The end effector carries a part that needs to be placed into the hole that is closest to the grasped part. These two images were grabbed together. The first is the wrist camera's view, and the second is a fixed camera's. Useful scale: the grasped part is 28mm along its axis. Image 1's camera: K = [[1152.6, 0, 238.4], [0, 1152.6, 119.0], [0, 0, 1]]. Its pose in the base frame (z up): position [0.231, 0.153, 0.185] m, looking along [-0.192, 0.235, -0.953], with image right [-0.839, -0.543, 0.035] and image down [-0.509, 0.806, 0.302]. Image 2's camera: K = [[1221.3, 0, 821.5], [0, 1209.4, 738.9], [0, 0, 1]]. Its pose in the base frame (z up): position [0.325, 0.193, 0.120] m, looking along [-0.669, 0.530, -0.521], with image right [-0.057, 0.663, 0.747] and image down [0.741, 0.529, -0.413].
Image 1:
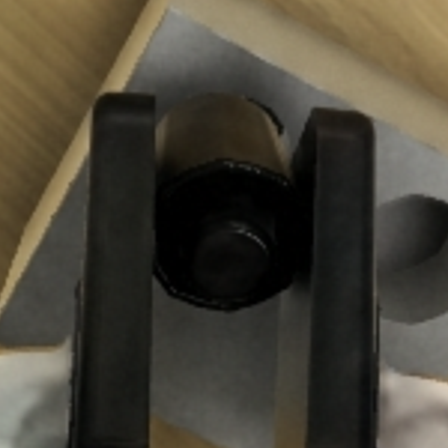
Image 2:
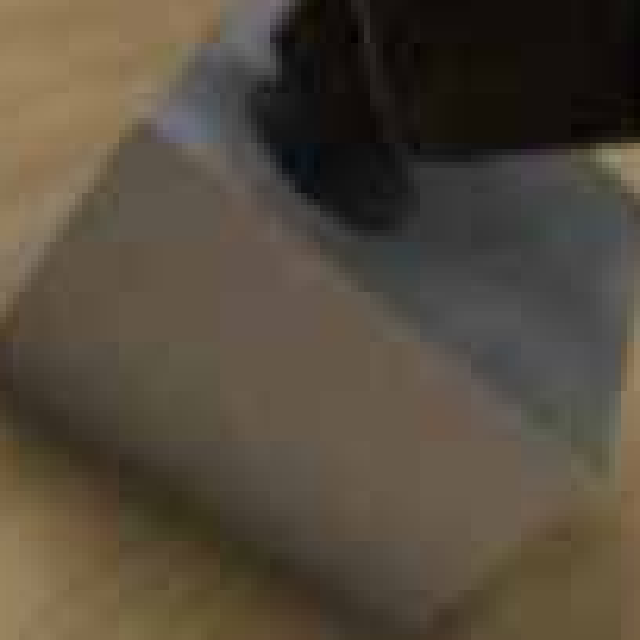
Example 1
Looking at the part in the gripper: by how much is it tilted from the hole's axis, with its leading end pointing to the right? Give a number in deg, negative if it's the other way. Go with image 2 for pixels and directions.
-3
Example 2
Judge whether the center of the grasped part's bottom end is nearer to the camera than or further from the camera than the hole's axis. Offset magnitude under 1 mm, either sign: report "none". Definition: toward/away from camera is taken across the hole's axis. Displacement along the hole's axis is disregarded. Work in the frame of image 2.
nearer
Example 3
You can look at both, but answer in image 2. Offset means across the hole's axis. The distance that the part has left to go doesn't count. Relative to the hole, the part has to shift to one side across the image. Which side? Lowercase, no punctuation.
right
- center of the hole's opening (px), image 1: (221, 162)
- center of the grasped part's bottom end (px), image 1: (215, 151)
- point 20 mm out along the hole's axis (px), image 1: (224, 220)
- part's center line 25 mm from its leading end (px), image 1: (228, 250)
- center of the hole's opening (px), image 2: (340, 158)
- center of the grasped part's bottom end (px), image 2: (345, 96)
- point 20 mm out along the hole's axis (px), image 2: (456, 17)
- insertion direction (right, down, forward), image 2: [-0.75, 0.41, 0.52]
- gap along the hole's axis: 7 mm
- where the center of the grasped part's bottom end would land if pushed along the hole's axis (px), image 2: (305, 147)
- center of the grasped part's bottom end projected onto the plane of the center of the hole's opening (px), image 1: (214, 133)
